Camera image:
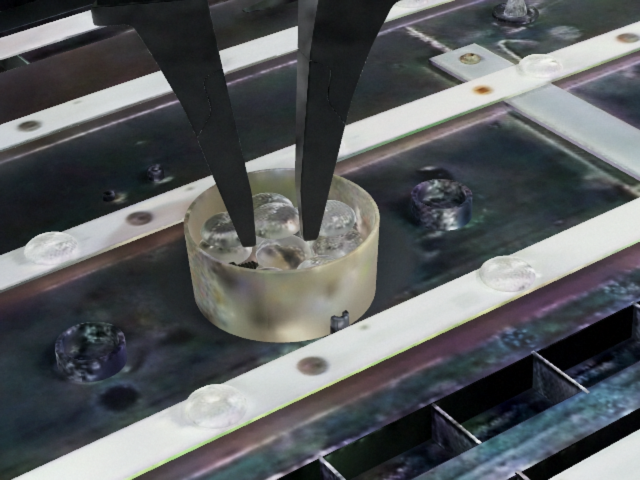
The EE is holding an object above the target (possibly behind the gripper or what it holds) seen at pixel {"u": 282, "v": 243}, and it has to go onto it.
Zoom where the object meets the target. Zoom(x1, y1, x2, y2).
zoom(230, 190, 330, 290)
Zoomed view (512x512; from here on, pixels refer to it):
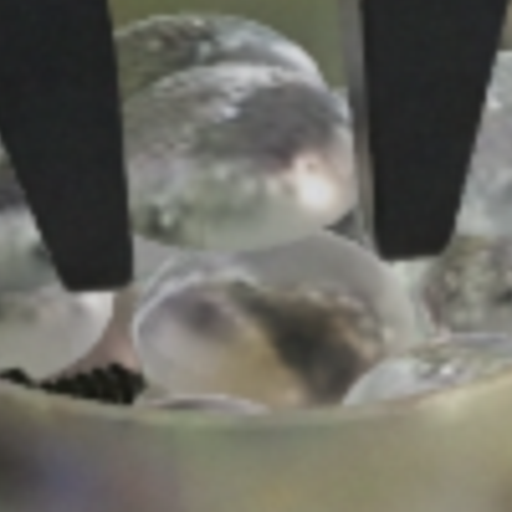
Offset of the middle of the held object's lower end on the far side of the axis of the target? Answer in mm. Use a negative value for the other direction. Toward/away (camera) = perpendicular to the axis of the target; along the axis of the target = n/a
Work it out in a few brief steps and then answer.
Leading end at x=232, y=176, target at x=270, y=271
Gap along the axis ≈ 4.3 mm
Pushed straight on, it lands at x=236, y=241
Its miss has a component of 32.0 px to the far side
Scale that way ≈ 9.87 px/mm
Offset = 32.0 / 9.87 = 3.2 mm
=> 3.2
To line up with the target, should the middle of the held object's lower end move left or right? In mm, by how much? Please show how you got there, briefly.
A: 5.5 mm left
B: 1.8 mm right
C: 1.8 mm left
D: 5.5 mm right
Leading end at x=232, y=176, target at x=270, y=271
Gap along the axis ≈ 4.3 mm
Pushed straight on, it lands at x=236, y=241
Its miss has a component of 33.3 px left
Scale that way ≈ 18.04 px/mm
Offset = 33.3 / 18.04 = 1.8 mm
=> B
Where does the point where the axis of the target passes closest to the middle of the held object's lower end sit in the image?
x=267, y=206
